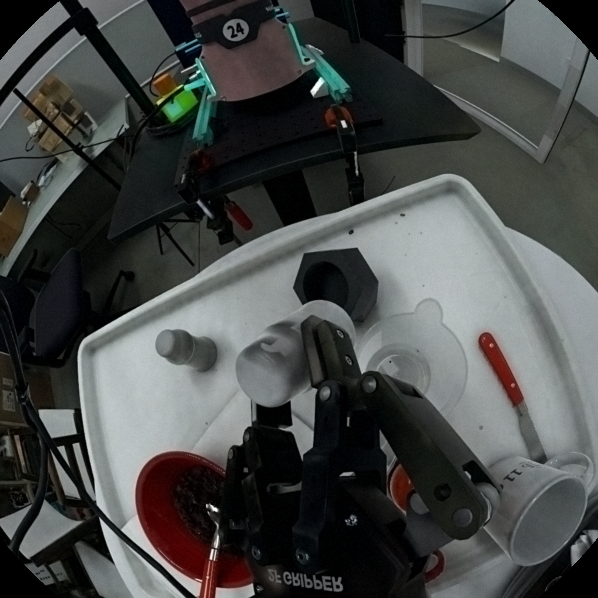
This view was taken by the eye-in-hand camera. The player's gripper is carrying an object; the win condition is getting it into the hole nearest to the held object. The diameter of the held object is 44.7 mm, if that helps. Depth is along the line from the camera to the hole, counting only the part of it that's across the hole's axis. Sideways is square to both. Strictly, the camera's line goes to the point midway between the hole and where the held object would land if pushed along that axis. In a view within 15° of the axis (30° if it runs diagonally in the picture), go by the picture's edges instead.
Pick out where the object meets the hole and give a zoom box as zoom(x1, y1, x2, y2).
zoom(200, 180, 470, 450)
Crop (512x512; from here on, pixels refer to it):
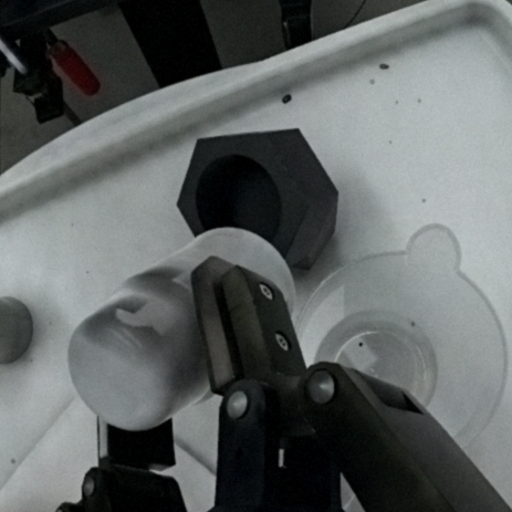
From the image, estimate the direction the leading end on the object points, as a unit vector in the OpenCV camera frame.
[0.48, -0.19, 0.86]
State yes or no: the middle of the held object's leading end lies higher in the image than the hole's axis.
no
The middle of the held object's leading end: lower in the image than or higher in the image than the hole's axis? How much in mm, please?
lower, 29.6 mm
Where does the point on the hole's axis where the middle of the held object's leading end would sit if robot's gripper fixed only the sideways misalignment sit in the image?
[164, 230]
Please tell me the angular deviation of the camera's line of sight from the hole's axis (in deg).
35 degrees
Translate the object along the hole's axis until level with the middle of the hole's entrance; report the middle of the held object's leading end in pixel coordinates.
[297, 253]
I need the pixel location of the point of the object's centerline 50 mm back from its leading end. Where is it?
[156, 347]
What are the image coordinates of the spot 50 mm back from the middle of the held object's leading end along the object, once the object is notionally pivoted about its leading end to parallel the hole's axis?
[131, 348]
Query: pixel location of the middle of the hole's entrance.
[236, 205]
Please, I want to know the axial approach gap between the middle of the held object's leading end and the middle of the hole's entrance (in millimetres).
48.0 mm
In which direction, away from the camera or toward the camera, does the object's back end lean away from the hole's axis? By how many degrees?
toward, 10 degrees
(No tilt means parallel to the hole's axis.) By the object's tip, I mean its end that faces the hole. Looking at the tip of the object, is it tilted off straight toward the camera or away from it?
Away
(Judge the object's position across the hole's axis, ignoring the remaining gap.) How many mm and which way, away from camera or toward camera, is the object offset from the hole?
18.4 mm toward the camera.
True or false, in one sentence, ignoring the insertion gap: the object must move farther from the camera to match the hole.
True, it must move farther from the camera.
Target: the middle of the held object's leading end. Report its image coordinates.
[234, 290]
